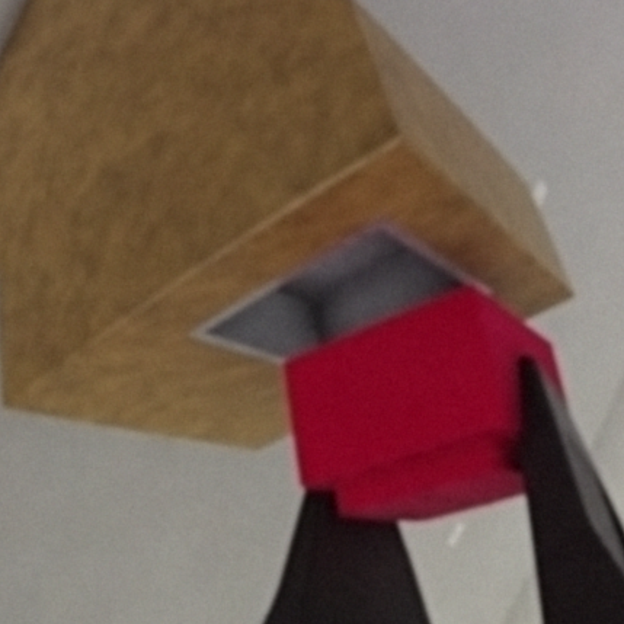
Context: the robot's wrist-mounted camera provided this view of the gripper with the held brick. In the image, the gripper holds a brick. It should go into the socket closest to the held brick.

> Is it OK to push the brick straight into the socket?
No. Tilt the brick's rear end 6° right, pivoting on its leading end. Shift the brick 9.8 mm left and 1.9 mm closer to the camera. Then guide it straight in.
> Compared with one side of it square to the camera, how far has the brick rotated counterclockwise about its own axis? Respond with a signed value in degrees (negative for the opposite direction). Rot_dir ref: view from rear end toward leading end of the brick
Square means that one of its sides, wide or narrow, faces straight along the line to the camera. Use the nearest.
+25
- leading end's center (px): (425, 351)
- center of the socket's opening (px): (348, 311)
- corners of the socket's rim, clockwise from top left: (203, 332), (379, 227), (479, 293), (326, 371)
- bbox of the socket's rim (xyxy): [203, 227, 479, 371]
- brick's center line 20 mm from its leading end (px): (450, 475)
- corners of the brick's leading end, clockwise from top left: (282, 361), (472, 282), (552, 342), (392, 399)
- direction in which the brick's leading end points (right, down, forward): [-0.18, -0.92, 0.34]
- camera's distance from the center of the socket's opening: 11.7 cm
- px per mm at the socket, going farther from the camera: 2.8
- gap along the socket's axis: 9.5 mm
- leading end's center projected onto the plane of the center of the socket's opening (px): (408, 298)
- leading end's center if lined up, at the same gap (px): (363, 365)
